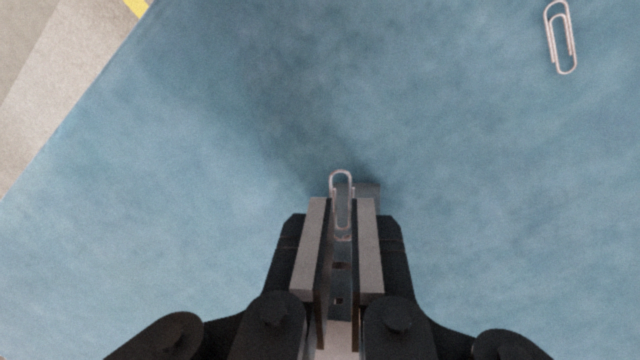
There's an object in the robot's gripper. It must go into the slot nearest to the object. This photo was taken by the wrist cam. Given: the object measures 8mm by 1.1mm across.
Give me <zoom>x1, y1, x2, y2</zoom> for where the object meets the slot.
<zoom>280, 160, 410, 290</zoom>
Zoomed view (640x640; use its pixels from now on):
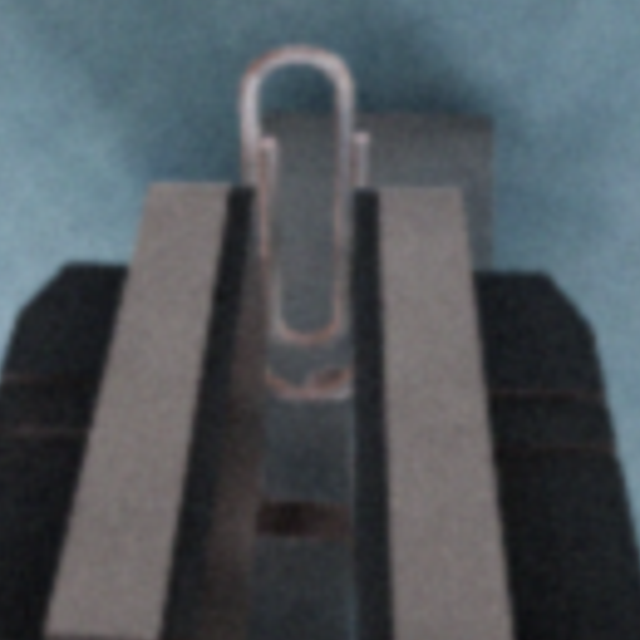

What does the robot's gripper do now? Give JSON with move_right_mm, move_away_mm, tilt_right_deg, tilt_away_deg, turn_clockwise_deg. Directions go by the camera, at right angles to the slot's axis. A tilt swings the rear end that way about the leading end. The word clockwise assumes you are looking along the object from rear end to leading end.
{"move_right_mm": -0.1, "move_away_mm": -0.7, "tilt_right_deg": -1, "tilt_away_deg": 2, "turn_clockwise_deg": 10}

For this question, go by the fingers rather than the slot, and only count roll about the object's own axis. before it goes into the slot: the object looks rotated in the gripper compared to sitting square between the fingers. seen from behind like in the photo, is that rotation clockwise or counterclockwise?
counterclockwise

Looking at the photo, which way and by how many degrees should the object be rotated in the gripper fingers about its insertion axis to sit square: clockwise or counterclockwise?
clockwise, 6.5°
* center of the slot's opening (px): (313, 520)
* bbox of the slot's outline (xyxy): [240, 499, 386, 542]
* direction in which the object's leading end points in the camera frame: [0.05, 0.86, 0.51]
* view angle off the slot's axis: 45.6 degrees
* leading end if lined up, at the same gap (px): (308, 407)
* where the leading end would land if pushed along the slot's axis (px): (314, 513)
